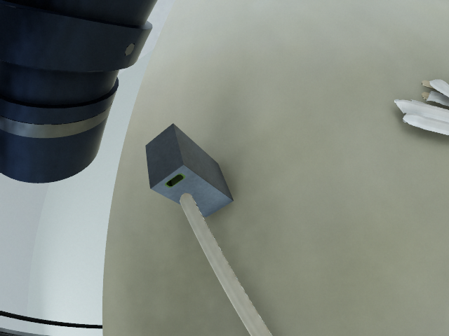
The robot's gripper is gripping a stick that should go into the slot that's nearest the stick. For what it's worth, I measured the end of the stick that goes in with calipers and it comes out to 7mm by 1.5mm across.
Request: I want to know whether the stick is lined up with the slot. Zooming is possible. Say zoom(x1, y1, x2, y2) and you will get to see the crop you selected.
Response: zoom(140, 150, 240, 250)
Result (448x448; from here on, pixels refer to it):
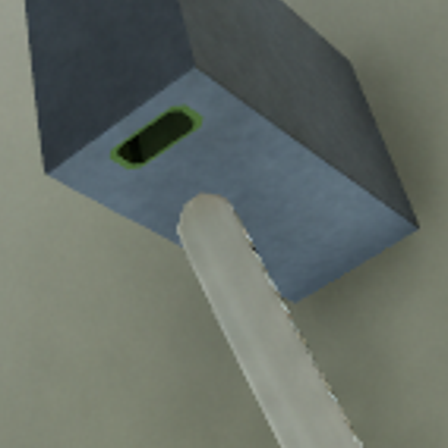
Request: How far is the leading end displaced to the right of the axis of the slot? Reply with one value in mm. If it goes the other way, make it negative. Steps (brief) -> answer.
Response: Leading end at (195, 201), slot at (155, 138)
Gap along the axis ≈ 10.8 mm
Pushed straight in, it lands at (177, 129)
Its miss has a component of 23.1 px to the right
Scale that way ≈ 8.4 px/mm
Offset = 23.1 / 8.4 = 2.8 mm
Final answer: 2.8
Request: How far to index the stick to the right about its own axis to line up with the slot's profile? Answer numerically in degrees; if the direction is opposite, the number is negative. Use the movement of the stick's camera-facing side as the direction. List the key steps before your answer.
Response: Across its leading end, its midline runs from (176, 215) to (215, 186)
Matched to the slot, that would run from (177, 216) to (213, 185)
So it's rolled about 6° to the right
Final answer: -6
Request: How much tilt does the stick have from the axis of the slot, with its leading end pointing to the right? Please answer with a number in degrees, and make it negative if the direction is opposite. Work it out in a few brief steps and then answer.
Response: Leading end at (195, 201)
20 mm back along its center line: (267, 345)
If it were straight, that would be at (237, 355)
The difference has a component of 31.8 px to the right
At about 9.89 px/mm, that's 31.8 / 9.89 = 3.2 mm
Its back end leans asin(3.2 / 20) = 9° that way, so its leading end points to the left
Final answer: -9
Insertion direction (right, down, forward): [-0.31, -0.71, 0.63]
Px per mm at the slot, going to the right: 8.4
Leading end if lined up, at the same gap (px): (172, 209)
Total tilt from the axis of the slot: 9°
